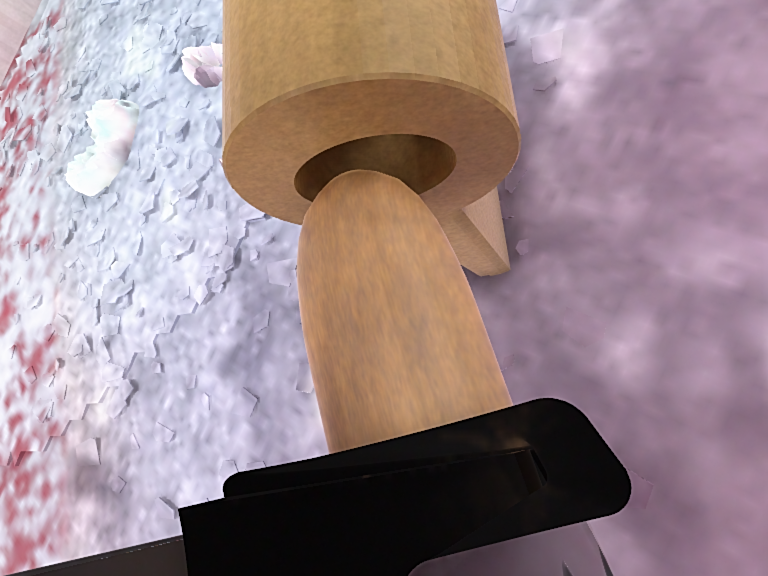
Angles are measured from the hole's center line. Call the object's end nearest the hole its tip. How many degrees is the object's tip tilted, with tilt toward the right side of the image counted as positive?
-11°
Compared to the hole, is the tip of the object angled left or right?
Left.
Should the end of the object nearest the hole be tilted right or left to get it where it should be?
right
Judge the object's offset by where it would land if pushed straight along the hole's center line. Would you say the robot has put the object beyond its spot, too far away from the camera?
No
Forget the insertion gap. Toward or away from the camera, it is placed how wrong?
Too much toward the camera
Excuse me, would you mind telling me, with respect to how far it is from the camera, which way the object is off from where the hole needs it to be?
Too near the camera
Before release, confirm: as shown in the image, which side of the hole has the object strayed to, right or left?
Left
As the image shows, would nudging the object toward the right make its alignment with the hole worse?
No
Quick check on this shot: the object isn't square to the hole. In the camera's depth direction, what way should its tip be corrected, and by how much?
Toward the camera, 5°
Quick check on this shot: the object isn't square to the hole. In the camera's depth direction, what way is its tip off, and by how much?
Away from the camera, 5°
